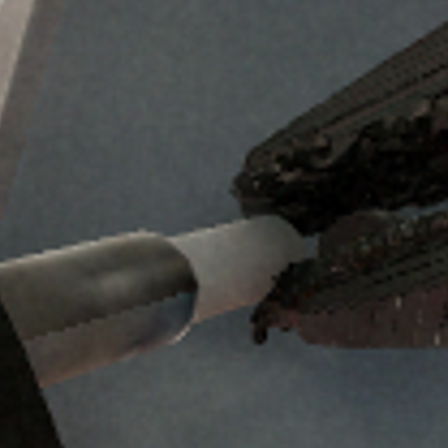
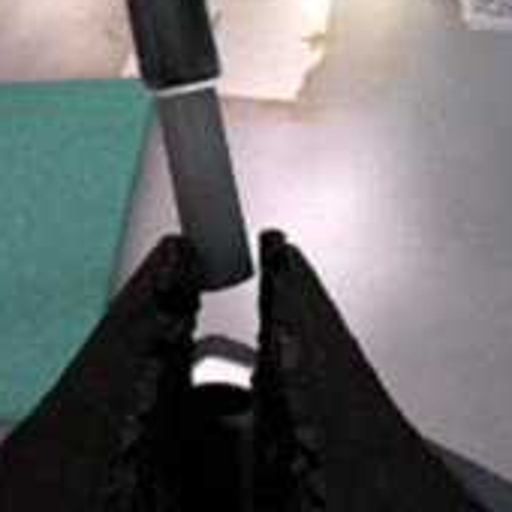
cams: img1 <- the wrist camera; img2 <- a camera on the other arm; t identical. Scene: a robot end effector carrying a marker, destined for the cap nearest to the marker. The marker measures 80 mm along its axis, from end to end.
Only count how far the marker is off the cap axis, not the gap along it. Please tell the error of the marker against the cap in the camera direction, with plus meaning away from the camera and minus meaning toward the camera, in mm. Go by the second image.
+3.6 mm
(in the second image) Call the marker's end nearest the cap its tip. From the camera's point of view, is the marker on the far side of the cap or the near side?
The far side
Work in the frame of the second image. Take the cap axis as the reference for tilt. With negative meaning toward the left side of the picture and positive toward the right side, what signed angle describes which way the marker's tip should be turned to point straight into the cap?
-15°
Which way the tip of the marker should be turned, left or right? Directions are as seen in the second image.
It should be turned to the left.
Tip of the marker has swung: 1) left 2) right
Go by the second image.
2
